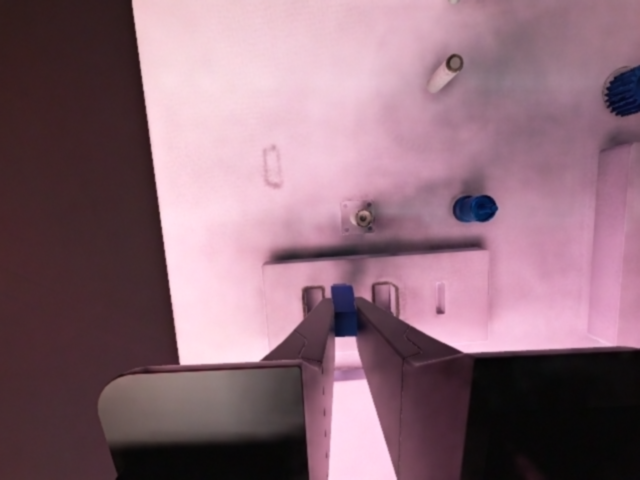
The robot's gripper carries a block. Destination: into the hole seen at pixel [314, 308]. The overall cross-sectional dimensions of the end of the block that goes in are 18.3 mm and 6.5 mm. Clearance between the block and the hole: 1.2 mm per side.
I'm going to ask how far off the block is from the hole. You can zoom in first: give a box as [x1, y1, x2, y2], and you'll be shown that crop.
[280, 250, 380, 350]
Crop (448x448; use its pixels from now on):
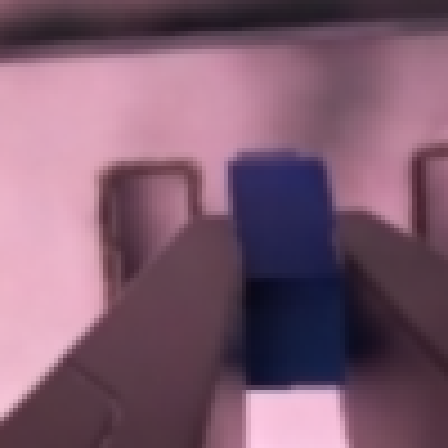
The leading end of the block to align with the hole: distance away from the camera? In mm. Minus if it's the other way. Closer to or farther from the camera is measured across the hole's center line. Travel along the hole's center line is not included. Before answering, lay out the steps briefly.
Leading end at [268, 234], hole at [154, 261]
Gap along the axis ≈ 7.4 mm
Pushed straight in, it lands at [261, 211]
Its miss has a component of 31.4 px nearer to the camera
Scale that way ≈ 8.46 px/mm
Offset = 31.4 / 8.46 = 3.7 mm
So: 3.7
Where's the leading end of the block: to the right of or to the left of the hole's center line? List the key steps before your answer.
Leading end at [268, 234], hole at [154, 261]
Gap along the axis ≈ 7.4 mm
Pushed straight in, it lands at [261, 211]
Its miss has a component of 113.7 px to the right
Scale that way ≈ 8.76 px/mm
Offset = 113.7 / 8.76 = 13.0 mm
So: right
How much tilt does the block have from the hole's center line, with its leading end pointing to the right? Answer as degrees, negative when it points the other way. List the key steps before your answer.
Leading end at [268, 234]
20 mm back along its center line: [287, 304]
If it were straight, that would be at [294, 313]
The difference has a component of 5.5 px to the left
At about 11.12 px/mm, that's 5.5 / 11.12 = 0.5 mm
Its rear end leans asin(0.5 / 20) = 1° that way, so its leading end points to the right
So: 1
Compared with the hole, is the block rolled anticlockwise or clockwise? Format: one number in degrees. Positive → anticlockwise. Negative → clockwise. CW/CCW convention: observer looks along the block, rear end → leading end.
-2
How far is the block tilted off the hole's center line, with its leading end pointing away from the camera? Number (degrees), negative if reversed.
3
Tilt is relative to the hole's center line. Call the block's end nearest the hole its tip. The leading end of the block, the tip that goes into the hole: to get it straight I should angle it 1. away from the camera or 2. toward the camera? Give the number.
2
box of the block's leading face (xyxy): [236, 149, 300, 317]
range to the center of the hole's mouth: 13.3 cm
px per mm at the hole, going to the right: 8.8
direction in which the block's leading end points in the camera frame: [0.00, -0.07, 1.00]
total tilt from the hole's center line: 3°
